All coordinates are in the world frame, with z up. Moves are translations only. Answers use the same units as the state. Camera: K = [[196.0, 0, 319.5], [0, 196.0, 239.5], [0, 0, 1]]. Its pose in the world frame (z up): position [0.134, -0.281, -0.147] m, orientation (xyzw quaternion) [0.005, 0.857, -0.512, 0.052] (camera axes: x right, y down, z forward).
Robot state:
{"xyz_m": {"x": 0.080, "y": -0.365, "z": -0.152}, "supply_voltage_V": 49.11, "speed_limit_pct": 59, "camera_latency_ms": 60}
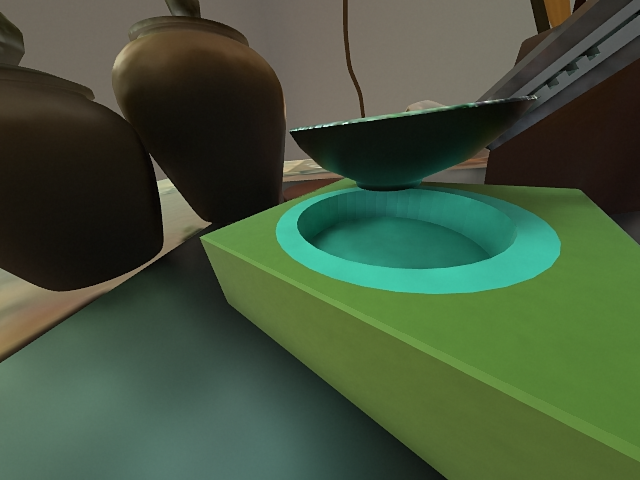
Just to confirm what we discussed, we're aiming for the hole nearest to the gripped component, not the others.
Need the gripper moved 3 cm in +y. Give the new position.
{"x": 0.080, "y": -0.335, "z": -0.152}
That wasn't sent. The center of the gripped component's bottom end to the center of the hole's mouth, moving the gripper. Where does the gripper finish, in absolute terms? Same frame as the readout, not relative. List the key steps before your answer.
Now at {"x": 0.080, "y": -0.365, "z": -0.152}
Move by {"x": 0.005, "y": 0.024, "z": -0.006}
x: 0.080 + 0.005 = 0.085
y: -0.365 + 0.024 = -0.341
z: -0.152 - 0.006 = -0.158
So: {"x": 0.085, "y": -0.341, "z": -0.158}
